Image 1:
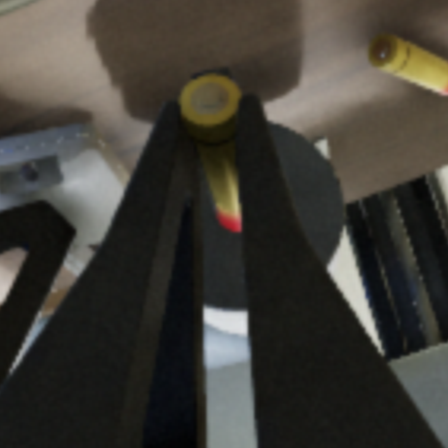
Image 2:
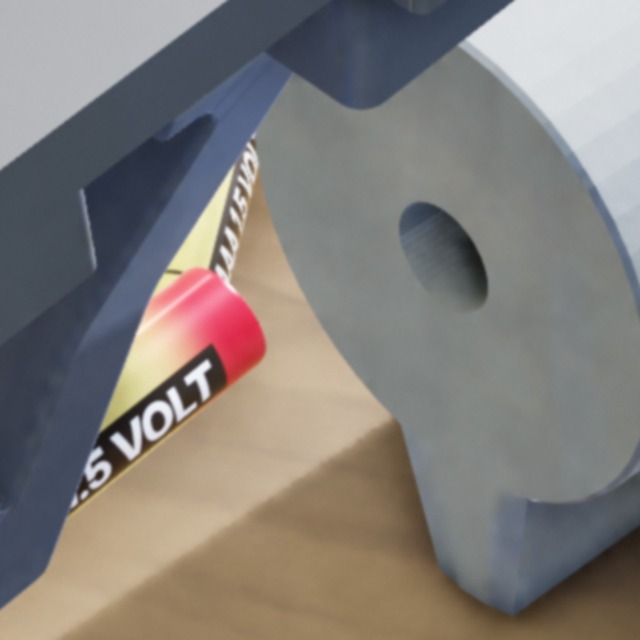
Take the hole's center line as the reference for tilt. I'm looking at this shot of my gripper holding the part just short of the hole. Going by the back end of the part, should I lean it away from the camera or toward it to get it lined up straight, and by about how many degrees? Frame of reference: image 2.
Toward the camera, 5°

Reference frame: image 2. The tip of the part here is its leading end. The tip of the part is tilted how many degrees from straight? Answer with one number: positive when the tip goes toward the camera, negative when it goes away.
+5°

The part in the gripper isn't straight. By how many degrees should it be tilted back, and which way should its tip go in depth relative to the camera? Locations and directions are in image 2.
5°, tip away from the camera

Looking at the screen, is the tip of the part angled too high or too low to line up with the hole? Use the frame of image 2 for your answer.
Too high

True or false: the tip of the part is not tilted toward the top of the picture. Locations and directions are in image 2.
False

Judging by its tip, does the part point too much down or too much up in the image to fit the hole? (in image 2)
up

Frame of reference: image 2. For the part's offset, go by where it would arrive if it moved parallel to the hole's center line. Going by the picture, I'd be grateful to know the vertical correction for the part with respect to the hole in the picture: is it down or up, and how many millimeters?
Down, 6.2 mm

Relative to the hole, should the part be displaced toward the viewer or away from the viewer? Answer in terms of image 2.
Away from the viewer

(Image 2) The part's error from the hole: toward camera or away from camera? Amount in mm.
Toward camera, 5.3 mm.

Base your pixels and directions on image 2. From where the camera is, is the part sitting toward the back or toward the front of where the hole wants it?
front
